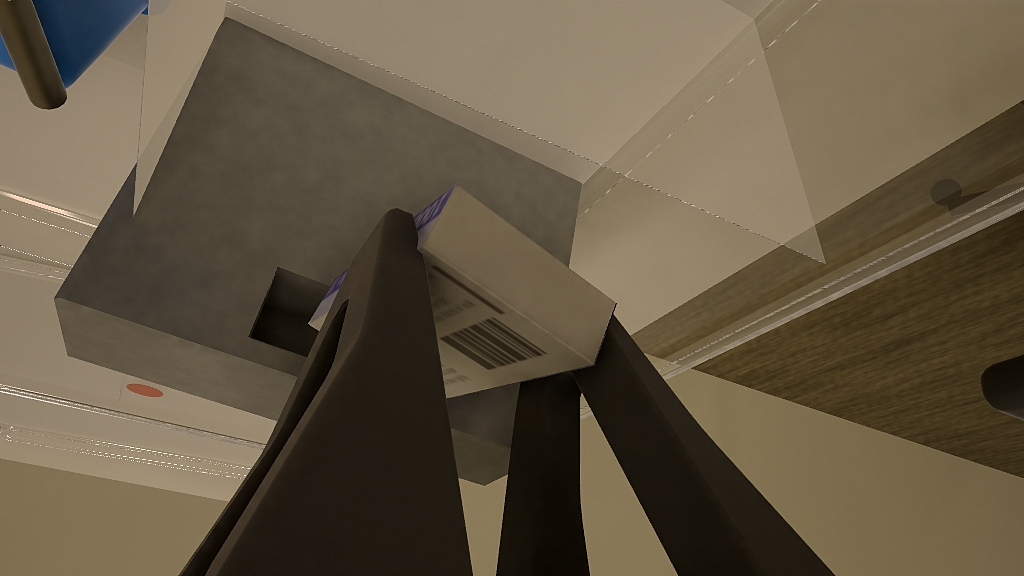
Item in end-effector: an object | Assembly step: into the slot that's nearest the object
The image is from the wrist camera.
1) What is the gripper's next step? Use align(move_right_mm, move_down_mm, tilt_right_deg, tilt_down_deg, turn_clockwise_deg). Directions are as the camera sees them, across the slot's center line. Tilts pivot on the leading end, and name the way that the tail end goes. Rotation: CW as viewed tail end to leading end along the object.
align(-6.8, -2.2, -6, -10, -9)
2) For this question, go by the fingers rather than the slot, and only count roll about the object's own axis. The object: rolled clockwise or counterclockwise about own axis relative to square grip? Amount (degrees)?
clockwise, 14.9 deg
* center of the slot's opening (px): (349, 331)
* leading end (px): (386, 341)
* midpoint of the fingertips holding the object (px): (477, 271)
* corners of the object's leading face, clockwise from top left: (335, 278), (457, 356), (435, 402), (307, 324)
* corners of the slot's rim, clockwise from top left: (277, 266), (438, 327), (420, 396), (248, 337)
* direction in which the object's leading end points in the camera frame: [-0.52, 0.23, 0.82]
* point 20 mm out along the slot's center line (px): (376, 291)
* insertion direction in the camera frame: [-0.43, 0.42, 0.80]
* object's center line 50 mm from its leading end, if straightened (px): (484, 217)
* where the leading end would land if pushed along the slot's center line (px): (381, 347)
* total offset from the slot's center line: 7 mm
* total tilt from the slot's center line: 11.9 deg
